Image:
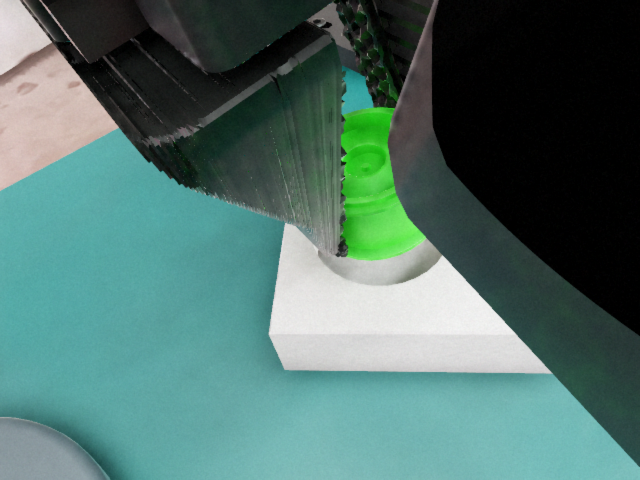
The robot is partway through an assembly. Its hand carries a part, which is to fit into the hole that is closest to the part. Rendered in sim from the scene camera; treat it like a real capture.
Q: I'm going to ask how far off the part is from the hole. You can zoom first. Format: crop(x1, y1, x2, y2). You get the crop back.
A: crop(260, 70, 510, 320)
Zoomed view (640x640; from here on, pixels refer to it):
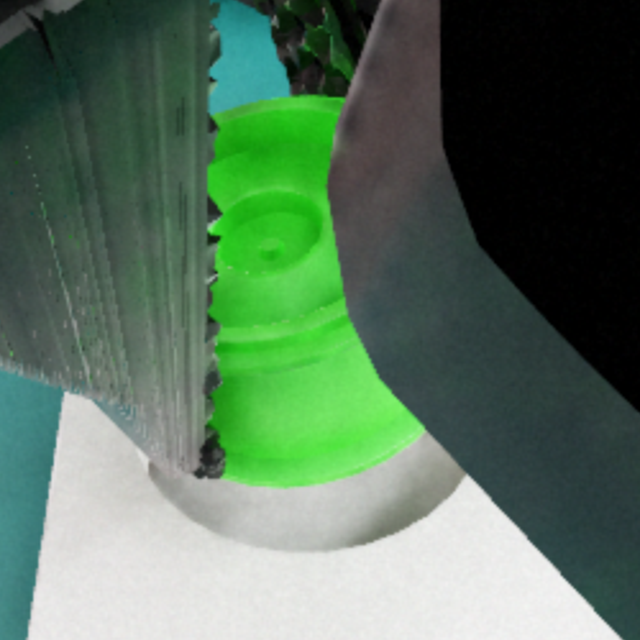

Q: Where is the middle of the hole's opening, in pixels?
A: (305, 406)

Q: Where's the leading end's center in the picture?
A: (301, 358)

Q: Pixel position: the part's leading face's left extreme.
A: (145, 379)

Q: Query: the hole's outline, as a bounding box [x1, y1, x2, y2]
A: [134, 284, 485, 552]

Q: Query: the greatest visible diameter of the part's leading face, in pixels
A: 328 px

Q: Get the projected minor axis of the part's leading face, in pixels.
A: 250 px

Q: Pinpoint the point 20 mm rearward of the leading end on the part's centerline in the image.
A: (264, 224)

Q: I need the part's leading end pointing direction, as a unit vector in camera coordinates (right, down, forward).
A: [0.27, 0.57, 0.78]

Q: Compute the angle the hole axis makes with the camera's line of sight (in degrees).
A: 40°

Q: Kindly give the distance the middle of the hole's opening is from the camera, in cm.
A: 13.1 cm

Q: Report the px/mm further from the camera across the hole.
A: 6.9

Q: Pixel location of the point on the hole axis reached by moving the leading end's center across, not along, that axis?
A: (303, 358)

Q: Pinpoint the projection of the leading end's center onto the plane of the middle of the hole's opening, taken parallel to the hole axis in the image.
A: (303, 405)

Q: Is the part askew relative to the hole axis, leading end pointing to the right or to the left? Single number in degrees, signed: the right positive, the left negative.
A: 8

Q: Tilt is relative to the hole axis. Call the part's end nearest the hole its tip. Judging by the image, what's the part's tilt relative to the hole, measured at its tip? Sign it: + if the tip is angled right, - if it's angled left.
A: 8°

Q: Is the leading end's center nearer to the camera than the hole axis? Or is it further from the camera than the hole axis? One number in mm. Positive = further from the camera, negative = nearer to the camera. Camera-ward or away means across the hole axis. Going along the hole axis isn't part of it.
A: 0

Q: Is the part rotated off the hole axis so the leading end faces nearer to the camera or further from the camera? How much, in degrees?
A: Further, 3°

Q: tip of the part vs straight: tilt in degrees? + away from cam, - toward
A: +3°
